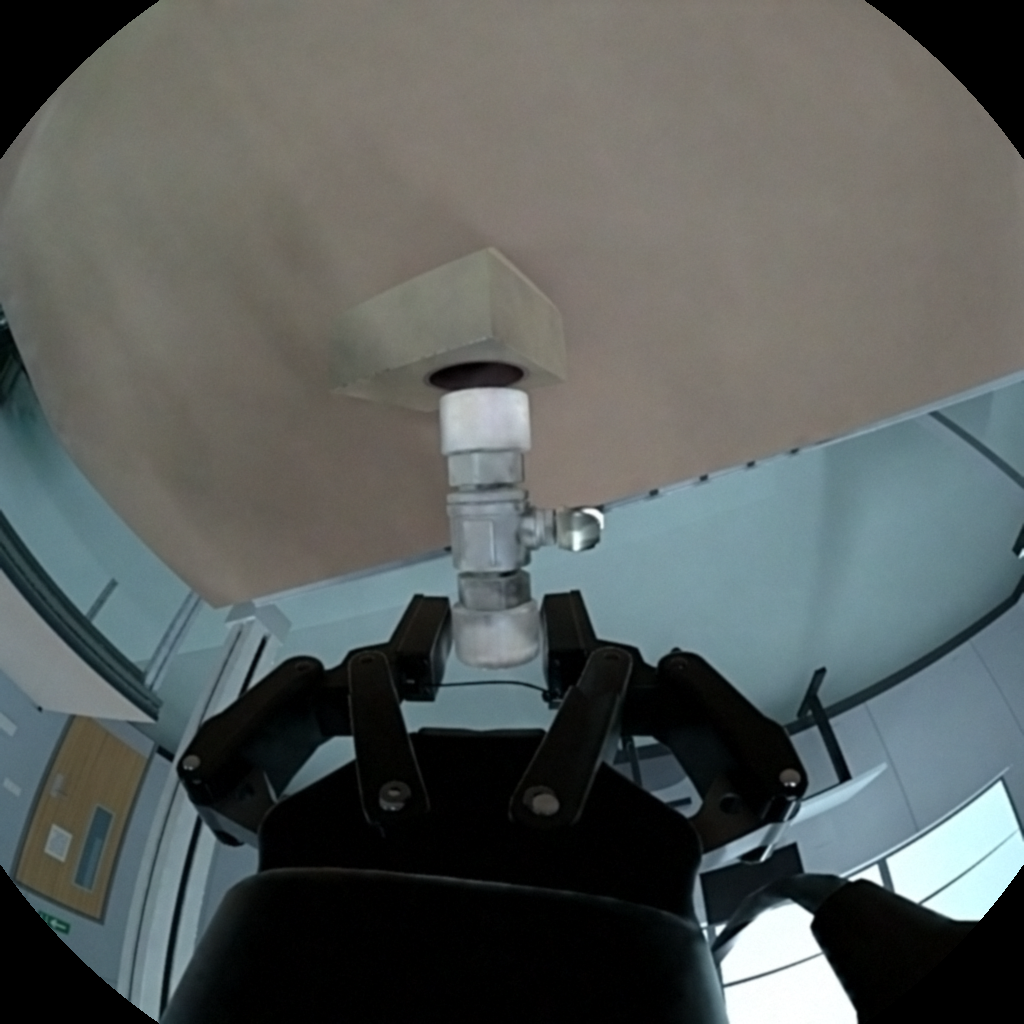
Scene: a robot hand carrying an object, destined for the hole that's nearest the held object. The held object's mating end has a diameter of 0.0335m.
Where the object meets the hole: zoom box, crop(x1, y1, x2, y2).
crop(290, 310, 720, 740)
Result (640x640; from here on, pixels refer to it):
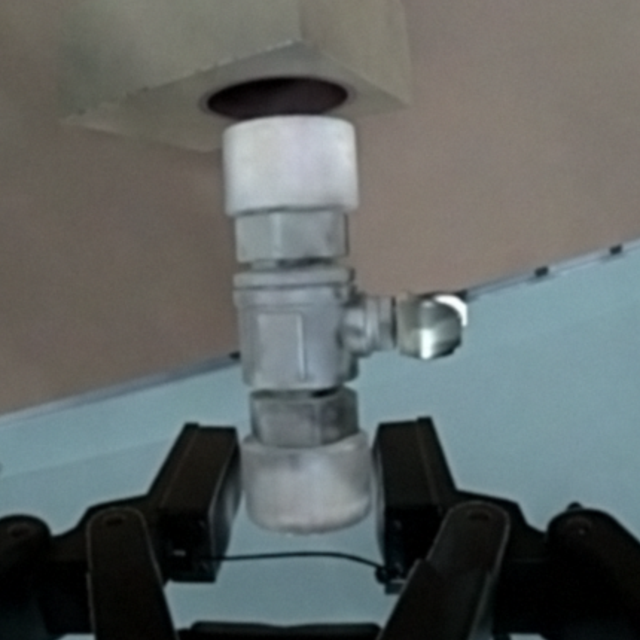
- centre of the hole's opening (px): (277, 100)
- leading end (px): (288, 130)
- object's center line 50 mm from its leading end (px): (298, 326)
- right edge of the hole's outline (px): (348, 96)
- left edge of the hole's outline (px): (207, 106)
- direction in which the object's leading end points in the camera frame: [-0.05, -1.00, -0.05]
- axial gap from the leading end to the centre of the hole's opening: 0.0072 m
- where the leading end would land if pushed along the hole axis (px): (286, 104)
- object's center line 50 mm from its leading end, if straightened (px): (302, 326)
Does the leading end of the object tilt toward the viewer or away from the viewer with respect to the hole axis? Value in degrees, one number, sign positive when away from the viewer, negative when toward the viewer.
-2
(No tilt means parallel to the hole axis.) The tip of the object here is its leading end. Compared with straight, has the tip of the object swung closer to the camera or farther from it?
closer
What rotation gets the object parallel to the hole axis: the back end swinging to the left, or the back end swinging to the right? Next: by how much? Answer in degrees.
right, 1°
